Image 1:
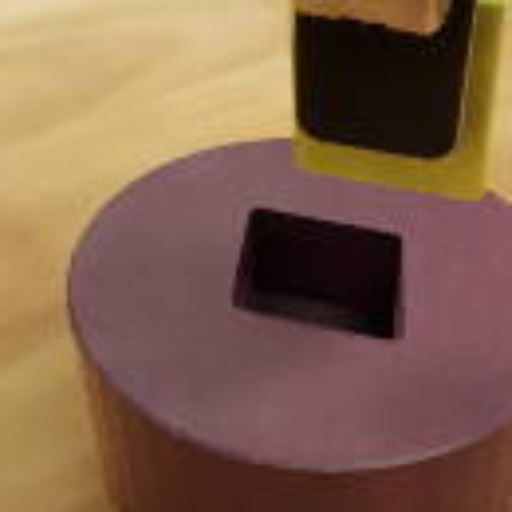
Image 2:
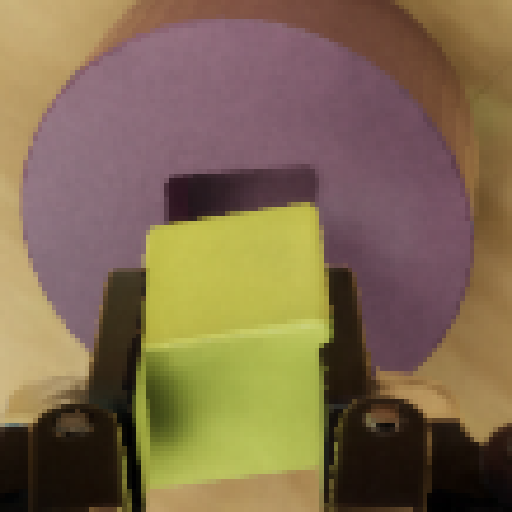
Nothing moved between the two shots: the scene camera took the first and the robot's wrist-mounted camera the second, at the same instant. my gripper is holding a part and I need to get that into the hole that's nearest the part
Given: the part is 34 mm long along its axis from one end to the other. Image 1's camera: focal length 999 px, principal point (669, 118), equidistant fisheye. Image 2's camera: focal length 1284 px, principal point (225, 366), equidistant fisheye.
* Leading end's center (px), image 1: (391, 125)
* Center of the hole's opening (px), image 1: (321, 269)
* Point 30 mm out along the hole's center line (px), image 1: (330, 124)
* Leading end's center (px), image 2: (232, 284)
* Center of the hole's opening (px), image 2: (240, 239)
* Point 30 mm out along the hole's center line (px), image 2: (210, 319)
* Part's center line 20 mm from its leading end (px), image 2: (232, 353)
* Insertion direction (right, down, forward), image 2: [0.19, -0.56, 0.81]
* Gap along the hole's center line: 34.8 mm
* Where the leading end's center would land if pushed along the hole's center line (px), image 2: (265, 193)
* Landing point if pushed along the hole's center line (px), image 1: (374, 298)
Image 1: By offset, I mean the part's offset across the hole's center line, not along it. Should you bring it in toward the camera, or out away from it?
Out away from it
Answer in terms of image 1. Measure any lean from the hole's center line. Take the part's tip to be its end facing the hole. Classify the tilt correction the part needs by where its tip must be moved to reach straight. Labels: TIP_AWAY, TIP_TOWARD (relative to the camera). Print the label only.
TIP_TOWARD
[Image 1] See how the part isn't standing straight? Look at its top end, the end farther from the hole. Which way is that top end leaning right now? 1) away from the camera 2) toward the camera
2
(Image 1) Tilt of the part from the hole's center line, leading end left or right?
Right
